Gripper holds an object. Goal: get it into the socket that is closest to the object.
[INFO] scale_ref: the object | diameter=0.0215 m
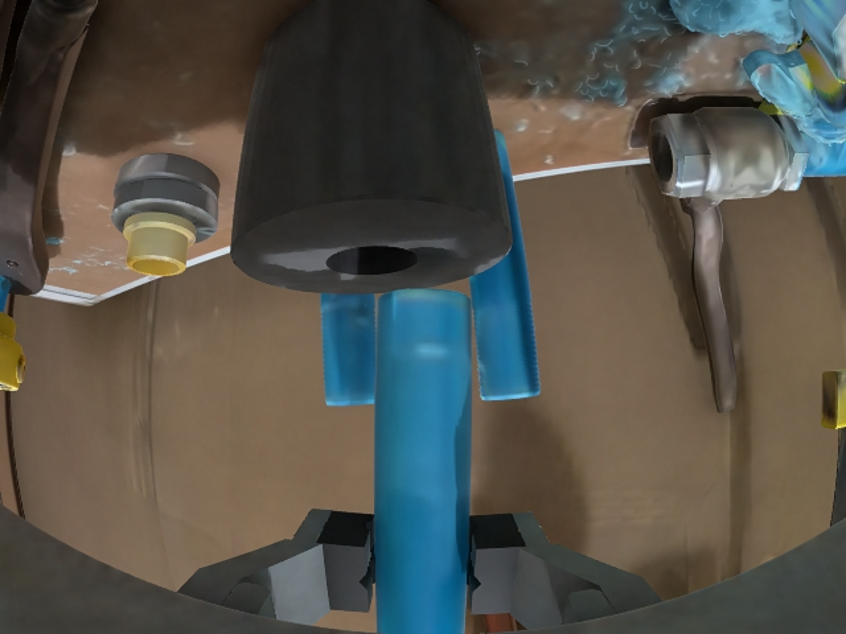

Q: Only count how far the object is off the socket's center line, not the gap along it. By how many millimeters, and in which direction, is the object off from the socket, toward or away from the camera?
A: 2.7 mm toward the camera
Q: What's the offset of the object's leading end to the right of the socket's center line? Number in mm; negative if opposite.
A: 11.7
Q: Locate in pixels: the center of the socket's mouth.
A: [372, 262]
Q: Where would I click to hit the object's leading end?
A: [424, 299]
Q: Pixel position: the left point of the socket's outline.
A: [326, 265]
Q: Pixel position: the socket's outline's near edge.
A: [368, 246]
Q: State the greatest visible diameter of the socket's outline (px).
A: 92 px
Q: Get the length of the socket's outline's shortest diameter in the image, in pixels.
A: 29 px
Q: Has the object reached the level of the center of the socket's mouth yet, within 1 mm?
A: No
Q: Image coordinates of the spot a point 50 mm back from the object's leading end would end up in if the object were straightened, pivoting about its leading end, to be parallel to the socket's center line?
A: [440, 514]
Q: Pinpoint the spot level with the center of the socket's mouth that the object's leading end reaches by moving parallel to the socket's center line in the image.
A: [420, 255]
